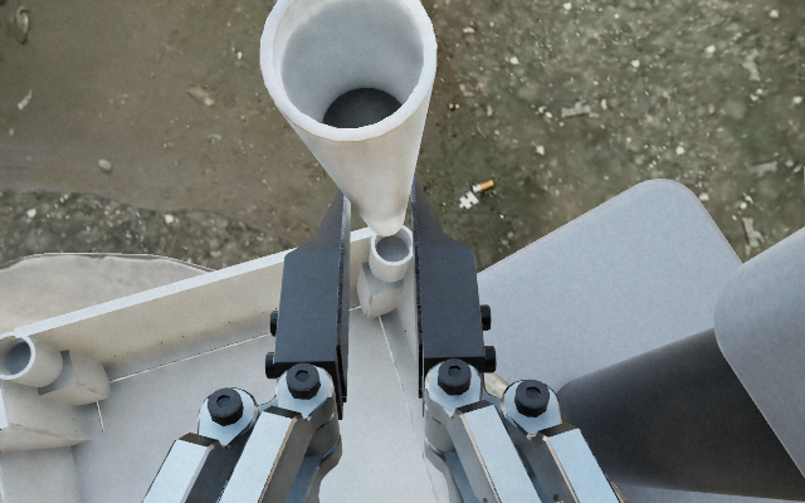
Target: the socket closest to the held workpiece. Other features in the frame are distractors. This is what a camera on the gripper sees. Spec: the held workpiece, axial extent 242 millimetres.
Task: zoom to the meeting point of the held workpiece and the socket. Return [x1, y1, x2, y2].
[330, 130, 480, 280]
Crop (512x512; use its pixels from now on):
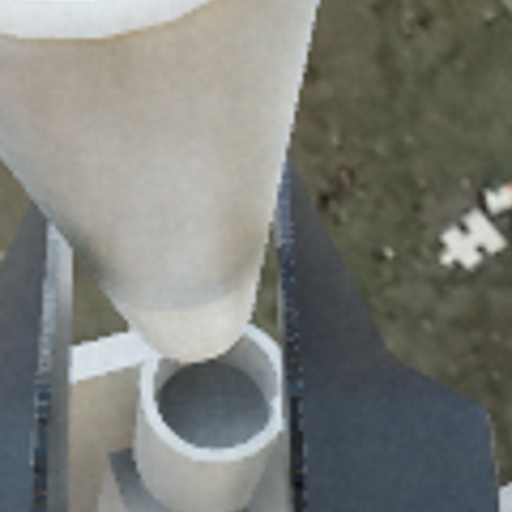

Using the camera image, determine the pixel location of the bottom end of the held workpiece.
[189, 298]

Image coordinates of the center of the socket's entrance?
[216, 388]

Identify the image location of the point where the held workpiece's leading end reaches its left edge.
[127, 288]

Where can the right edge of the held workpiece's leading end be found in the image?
[252, 308]

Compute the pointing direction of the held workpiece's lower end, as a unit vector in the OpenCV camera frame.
[-0.01, 0.01, 1.00]

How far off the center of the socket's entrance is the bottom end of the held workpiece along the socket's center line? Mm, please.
20.8 mm

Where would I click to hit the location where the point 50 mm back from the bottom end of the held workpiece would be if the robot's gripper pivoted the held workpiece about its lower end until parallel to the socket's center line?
[211, 143]

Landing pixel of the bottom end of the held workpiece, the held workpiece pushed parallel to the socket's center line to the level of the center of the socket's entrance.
[182, 349]

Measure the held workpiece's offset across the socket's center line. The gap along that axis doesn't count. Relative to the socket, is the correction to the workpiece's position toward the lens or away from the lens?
Toward the lens

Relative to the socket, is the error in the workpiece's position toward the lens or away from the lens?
Away from the lens

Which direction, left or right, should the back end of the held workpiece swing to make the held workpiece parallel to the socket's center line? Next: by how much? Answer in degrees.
Right, 1 degree

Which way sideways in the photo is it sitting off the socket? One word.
left

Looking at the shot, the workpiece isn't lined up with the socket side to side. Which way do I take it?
Right

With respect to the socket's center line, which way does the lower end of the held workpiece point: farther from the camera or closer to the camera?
Farther

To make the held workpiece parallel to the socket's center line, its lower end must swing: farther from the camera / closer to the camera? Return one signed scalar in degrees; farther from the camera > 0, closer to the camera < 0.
-14
